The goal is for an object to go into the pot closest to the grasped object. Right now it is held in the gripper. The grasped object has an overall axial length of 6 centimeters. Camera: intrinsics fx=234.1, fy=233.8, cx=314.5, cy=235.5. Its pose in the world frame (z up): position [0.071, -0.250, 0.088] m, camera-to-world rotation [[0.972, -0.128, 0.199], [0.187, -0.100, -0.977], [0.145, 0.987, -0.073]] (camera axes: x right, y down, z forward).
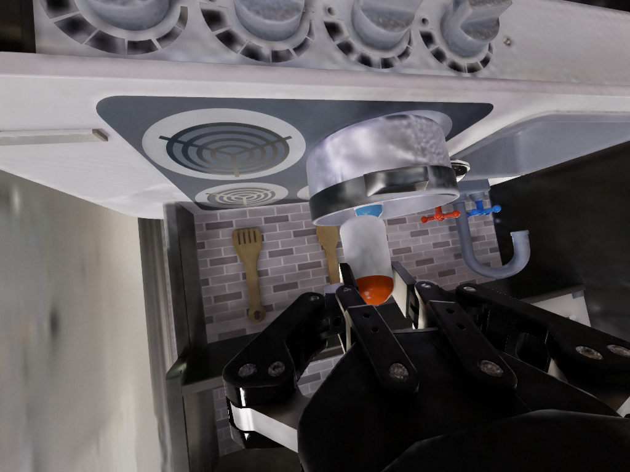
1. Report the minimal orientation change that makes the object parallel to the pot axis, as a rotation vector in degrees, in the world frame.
[25, 10, 0]

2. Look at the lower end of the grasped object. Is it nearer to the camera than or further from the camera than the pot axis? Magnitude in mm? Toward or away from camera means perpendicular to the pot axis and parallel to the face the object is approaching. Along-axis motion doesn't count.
Hard to tell from this view: somewhere between 52.0 mm nearer and 23.0 mm nearer. A closer look or another angle would help.

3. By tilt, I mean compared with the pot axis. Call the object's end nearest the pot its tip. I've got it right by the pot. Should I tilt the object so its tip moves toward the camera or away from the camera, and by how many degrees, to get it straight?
Tip toward the camera, 27°

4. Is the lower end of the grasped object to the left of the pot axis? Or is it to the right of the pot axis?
left

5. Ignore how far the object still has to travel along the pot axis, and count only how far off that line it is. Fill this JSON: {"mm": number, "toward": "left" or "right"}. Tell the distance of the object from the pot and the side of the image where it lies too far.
{"mm": 16.3, "toward": "left"}

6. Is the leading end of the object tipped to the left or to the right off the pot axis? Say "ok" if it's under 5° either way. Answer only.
ok

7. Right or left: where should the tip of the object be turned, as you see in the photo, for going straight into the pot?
right

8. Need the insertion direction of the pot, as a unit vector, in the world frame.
[0.00, 0.00, -1.00]

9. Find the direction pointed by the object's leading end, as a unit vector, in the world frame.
[0.17, -0.42, -0.89]

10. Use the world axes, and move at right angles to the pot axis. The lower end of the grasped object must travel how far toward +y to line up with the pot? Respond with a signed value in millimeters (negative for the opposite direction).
-22.7
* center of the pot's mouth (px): (379, 213)
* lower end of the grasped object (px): (361, 226)
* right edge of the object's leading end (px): (383, 222)
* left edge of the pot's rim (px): (317, 224)
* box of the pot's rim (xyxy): [316, 195, 453, 225]
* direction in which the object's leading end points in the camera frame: [-0.04, -0.86, 0.51]
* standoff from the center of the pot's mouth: 11.1 mm
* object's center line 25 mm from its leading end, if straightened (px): (366, 258)
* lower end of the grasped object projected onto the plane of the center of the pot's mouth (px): (359, 212)
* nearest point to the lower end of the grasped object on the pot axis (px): (381, 225)
